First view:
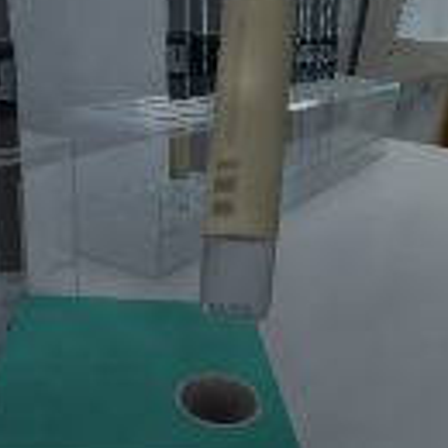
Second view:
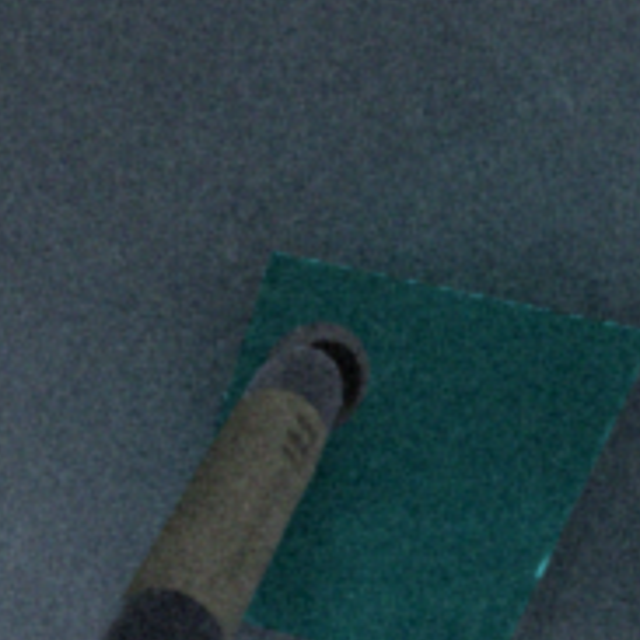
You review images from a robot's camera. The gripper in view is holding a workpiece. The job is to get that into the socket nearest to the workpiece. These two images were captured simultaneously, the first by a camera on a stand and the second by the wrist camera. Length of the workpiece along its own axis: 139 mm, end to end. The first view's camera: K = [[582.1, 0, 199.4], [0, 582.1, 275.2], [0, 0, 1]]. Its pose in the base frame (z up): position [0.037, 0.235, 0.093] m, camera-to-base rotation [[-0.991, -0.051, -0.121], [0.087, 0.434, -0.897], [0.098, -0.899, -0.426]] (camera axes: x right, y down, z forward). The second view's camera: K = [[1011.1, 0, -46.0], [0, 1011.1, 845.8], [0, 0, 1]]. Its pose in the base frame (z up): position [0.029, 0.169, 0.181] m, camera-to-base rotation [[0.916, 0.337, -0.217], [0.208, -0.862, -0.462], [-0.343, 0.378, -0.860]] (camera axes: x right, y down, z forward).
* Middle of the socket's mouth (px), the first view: (219, 398)
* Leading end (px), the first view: (232, 322)
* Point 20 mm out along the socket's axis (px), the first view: (237, 268)
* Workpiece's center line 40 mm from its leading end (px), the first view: (258, 28)
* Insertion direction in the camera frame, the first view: [-0.10, 0.90, 0.43]
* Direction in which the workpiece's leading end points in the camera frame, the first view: [-0.09, 0.99, -0.07]
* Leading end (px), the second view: (302, 383)
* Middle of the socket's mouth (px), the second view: (312, 381)
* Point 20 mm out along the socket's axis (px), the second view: (305, 377)
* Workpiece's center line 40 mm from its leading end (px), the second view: (179, 611)
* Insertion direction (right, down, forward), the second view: [0.34, -0.38, 0.86]
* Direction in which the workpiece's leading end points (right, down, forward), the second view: [0.44, -0.73, 0.52]
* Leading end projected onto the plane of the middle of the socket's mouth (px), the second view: (306, 385)
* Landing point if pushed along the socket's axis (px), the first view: (222, 396)
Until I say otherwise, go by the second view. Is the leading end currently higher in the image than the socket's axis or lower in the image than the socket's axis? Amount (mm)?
0 mm
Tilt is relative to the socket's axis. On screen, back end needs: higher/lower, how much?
Higher, 28°
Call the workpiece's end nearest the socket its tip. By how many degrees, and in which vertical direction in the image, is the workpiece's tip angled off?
28° up
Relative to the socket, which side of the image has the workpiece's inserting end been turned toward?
Right
